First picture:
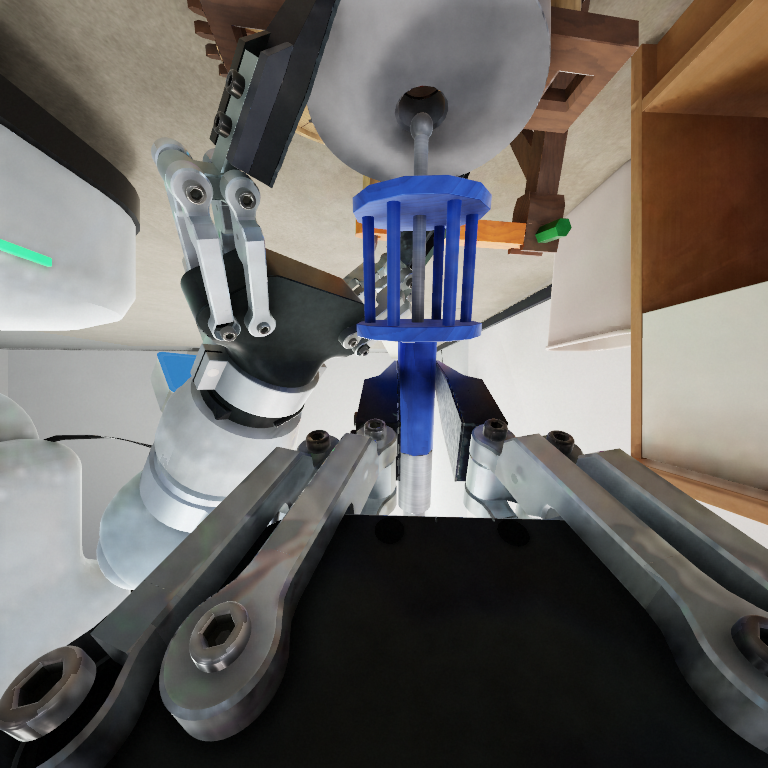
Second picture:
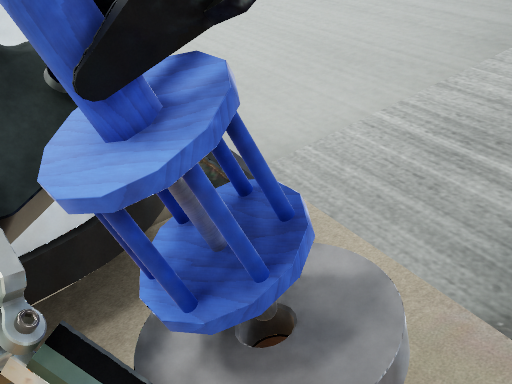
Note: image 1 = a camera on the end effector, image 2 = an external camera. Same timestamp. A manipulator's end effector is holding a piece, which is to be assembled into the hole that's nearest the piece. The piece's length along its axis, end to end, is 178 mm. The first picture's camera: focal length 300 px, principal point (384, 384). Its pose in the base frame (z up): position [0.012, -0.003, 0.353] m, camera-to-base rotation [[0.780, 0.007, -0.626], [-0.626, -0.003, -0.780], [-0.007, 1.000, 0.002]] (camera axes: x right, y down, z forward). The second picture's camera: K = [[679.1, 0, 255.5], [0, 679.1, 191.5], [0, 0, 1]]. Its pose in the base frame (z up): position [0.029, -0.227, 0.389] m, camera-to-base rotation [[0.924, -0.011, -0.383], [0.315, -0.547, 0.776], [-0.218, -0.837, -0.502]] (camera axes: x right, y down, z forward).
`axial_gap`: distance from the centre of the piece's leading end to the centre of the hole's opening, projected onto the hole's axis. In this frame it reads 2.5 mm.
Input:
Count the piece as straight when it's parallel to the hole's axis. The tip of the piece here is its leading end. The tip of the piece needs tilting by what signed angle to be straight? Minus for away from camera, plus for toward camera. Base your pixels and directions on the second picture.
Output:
+6.9°
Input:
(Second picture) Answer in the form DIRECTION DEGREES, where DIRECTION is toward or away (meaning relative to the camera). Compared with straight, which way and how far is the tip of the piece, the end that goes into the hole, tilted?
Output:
away 6.9
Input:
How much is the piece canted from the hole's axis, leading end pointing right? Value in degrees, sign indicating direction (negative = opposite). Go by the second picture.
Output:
13.7
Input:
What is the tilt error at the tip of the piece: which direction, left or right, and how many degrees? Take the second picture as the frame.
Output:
Right, 13.7°
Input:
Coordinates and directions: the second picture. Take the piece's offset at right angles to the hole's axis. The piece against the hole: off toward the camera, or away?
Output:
away
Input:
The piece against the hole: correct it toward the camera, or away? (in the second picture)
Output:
toward the camera
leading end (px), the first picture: (421, 113)
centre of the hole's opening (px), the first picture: (421, 111)
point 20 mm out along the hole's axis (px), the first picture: (420, 168)
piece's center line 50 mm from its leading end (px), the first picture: (418, 267)
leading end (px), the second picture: (269, 315)
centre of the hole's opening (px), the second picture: (265, 324)
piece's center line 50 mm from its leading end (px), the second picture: (186, 197)
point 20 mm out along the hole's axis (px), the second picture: (250, 271)
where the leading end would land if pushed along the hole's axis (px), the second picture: (270, 321)
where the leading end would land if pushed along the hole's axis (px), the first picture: (421, 106)
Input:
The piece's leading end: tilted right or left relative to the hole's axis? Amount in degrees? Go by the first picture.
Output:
right, 0.9 deg
